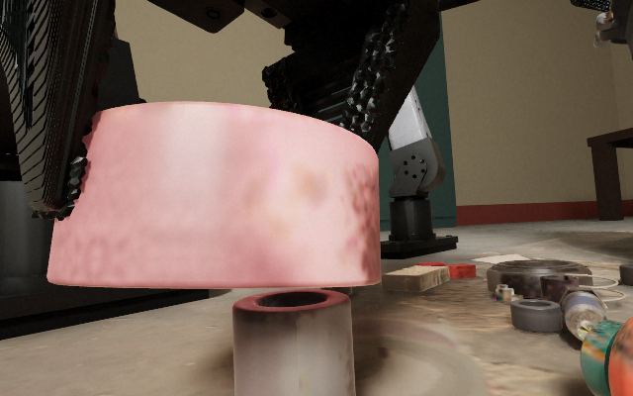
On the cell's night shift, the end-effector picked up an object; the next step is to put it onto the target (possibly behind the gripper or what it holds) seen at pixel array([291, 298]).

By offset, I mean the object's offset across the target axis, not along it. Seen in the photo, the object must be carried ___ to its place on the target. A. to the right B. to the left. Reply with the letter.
A

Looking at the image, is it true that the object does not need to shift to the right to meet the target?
No

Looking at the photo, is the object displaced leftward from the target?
Yes

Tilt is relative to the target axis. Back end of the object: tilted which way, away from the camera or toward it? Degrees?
Away from the camera, 6°

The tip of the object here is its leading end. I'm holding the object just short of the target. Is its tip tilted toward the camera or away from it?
Toward the camera.

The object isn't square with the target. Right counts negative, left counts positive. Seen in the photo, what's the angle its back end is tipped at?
-4°

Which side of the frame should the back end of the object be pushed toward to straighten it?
Left

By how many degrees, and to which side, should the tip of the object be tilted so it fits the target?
4° to the right
